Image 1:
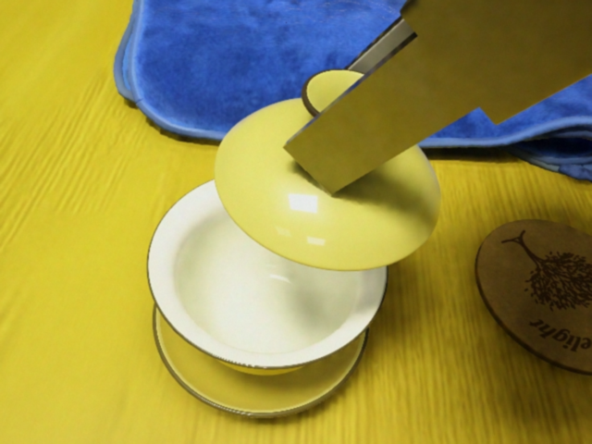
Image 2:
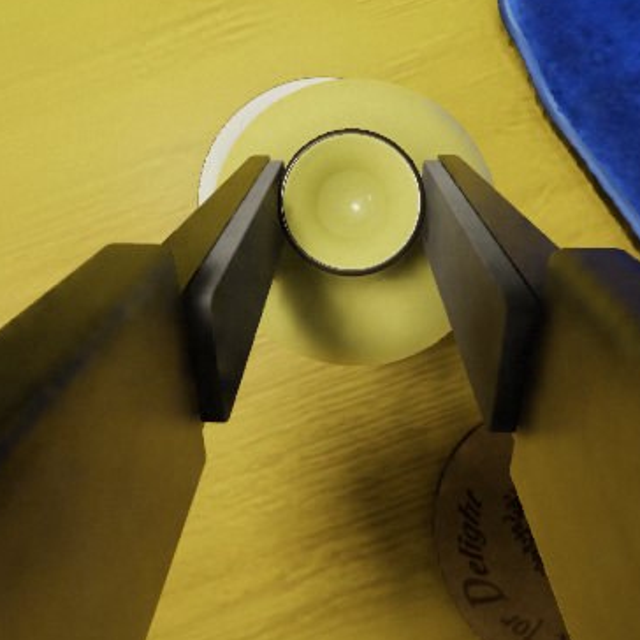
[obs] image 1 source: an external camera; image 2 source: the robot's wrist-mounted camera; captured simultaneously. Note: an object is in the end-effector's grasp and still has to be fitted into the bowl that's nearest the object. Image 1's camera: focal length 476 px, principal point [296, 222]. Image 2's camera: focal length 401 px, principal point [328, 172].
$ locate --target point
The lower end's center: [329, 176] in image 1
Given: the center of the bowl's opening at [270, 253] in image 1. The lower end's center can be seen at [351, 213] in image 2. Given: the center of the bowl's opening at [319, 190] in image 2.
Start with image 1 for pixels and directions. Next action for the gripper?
Tilt the object's rear end 3° to the left, pivoting on its lower end. Move the object 16 mm to the left and 8 mm toward the viewer. Then guide it straight in.
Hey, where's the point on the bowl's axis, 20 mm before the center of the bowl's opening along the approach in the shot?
[273, 219]
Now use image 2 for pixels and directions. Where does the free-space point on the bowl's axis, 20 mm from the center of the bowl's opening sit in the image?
[313, 178]
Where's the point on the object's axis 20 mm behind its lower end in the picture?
[351, 206]
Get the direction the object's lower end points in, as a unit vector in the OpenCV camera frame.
[0.06, 0.18, 0.98]
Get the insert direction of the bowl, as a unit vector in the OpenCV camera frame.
[0.08, 0.23, 0.97]
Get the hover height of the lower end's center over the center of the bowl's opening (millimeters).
37
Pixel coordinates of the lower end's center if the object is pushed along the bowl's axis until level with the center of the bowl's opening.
[353, 227]
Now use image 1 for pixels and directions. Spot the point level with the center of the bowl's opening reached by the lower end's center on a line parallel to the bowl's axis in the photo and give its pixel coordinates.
[315, 243]
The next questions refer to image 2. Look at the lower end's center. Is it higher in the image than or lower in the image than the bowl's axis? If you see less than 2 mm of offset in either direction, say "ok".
lower
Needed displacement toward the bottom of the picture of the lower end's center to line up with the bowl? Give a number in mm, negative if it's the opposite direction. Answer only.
-13
